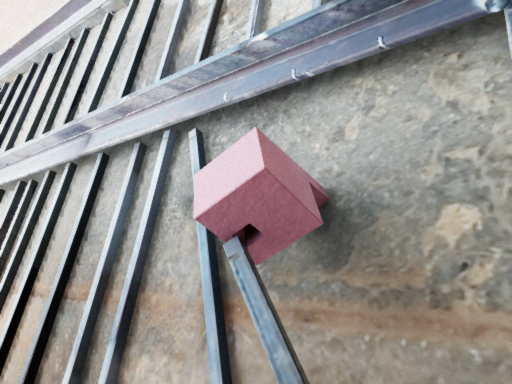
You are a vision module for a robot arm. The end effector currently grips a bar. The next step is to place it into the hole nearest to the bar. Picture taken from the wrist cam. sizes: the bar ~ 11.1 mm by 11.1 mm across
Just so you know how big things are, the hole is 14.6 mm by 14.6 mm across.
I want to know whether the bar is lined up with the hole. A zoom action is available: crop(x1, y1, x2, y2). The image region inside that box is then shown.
crop(190, 210, 290, 310)
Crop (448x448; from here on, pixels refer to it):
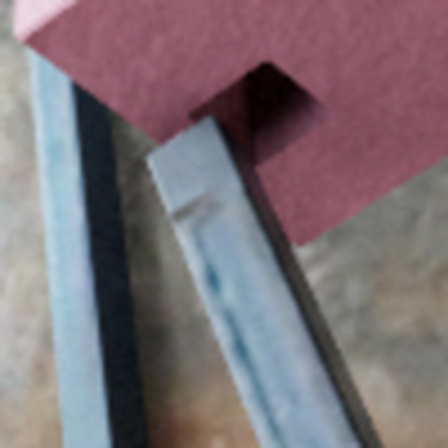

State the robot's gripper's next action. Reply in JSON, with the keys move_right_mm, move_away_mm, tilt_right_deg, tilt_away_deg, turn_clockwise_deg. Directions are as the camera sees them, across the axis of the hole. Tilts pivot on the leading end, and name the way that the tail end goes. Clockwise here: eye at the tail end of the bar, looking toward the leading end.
{"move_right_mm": 9.1, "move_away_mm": -2.0, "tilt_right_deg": -13, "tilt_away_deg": 1, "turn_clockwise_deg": -13}

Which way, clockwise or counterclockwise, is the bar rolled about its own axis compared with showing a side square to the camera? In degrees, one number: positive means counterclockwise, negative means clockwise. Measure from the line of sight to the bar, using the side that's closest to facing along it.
12
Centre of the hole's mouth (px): [261, 115]
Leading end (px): [197, 155]
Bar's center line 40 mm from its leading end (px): [295, 382]
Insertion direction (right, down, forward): [-0.11, -0.62, 0.78]
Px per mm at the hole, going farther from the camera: 5.3
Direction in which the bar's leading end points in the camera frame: [-0.33, -0.57, 0.75]
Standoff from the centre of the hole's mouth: 4 mm
